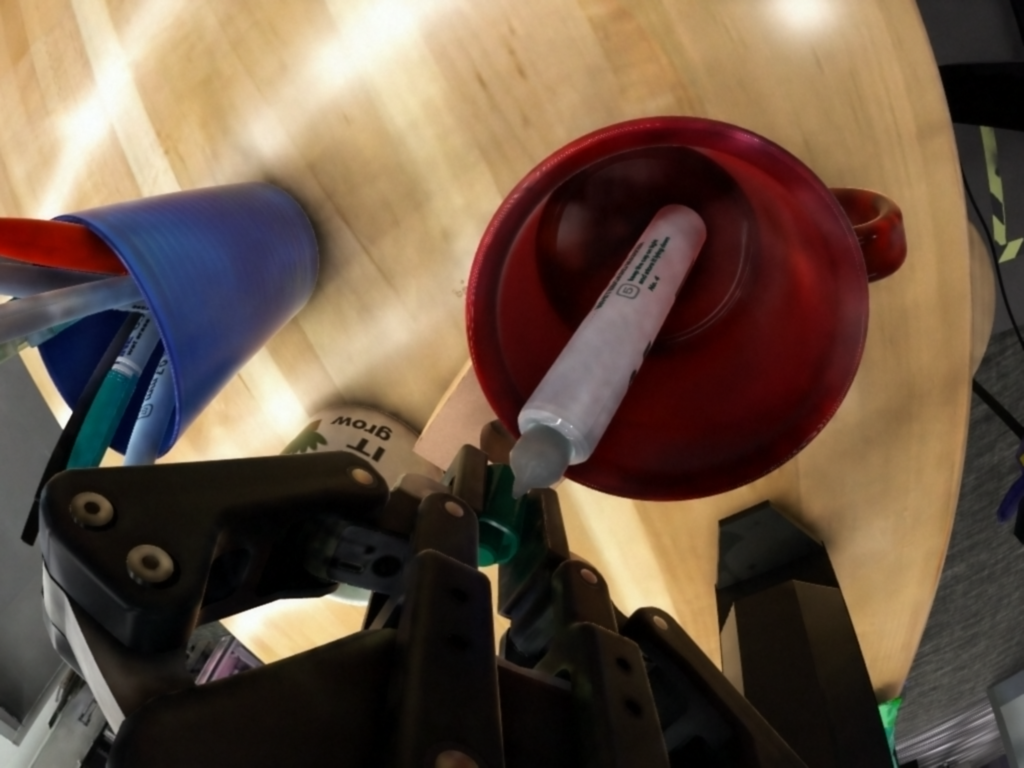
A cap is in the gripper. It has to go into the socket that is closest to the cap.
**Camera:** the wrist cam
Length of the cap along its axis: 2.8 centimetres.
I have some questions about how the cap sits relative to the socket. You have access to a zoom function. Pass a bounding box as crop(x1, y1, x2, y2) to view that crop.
crop(370, 360, 640, 630)
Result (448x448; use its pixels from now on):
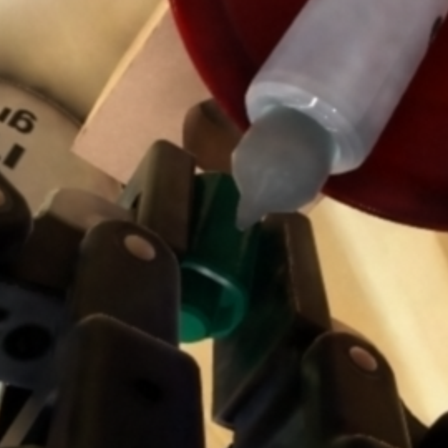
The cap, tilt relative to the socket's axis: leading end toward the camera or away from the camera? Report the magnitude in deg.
Toward, 1°
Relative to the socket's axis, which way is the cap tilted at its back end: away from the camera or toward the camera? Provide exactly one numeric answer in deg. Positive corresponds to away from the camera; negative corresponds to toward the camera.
1
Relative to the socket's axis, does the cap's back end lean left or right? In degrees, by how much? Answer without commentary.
Left, 1°
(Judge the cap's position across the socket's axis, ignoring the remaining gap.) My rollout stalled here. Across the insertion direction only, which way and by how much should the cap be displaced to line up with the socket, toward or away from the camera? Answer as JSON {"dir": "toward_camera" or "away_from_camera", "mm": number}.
{"dir": "away_from_camera", "mm": 7.7}
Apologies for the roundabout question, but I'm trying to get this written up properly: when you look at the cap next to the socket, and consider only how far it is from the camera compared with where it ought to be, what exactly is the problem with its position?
It's too close to the camera
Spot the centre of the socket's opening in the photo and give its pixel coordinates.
(235, 141)
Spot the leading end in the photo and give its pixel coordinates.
(218, 205)
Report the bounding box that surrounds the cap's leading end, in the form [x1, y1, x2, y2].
[173, 169, 263, 239]
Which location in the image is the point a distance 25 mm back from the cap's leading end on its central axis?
(184, 314)
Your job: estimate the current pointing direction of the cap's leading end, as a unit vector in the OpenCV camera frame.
[0.18, -0.49, 0.85]
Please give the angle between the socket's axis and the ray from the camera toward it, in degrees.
37°
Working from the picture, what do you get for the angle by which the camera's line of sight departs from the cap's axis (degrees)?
43°
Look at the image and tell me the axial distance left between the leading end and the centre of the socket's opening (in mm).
29.0 mm
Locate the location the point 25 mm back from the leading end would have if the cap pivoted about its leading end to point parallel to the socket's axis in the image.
(186, 313)
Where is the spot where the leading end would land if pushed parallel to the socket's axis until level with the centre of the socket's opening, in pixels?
(245, 111)
